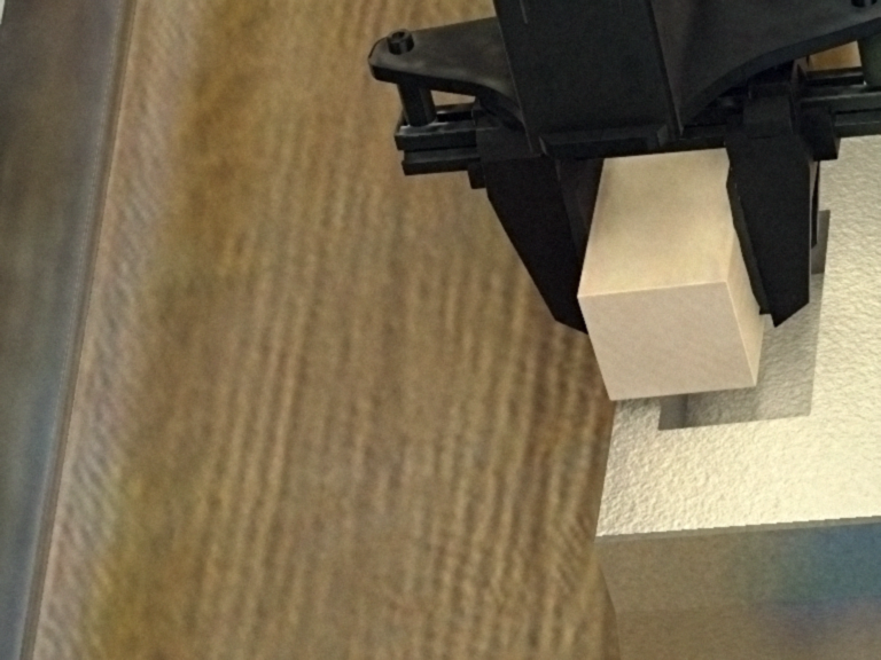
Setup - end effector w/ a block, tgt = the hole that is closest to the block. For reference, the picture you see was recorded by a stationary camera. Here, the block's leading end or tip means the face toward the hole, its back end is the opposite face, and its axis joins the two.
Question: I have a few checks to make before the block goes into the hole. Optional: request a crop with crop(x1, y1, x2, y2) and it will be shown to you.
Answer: crop(471, 100, 881, 510)
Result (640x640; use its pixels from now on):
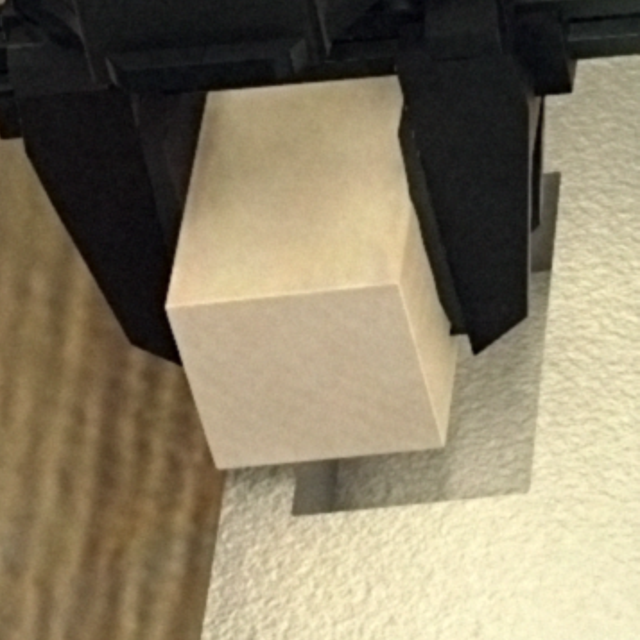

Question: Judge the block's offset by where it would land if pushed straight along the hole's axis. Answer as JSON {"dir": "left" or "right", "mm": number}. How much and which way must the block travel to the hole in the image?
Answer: {"dir": "right", "mm": 8}

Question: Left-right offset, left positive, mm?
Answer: 8 mm

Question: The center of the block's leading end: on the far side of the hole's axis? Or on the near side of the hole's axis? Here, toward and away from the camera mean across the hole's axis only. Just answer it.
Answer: Far side

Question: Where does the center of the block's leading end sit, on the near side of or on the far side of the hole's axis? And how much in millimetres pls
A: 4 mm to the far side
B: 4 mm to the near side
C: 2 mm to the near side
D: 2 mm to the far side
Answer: A

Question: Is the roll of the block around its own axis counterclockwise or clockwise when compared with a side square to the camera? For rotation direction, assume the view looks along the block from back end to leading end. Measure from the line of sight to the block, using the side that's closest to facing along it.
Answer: Clockwise
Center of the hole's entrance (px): (429, 339)
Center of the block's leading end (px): (355, 301)
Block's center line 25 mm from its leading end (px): (315, 156)
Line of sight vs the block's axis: 50 deg
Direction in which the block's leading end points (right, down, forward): [0.25, 0.74, 0.63]
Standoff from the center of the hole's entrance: 6 mm
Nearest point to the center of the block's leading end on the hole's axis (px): (421, 306)
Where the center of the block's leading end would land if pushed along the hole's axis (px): (364, 333)
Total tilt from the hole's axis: 0 deg
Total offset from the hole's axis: 9 mm
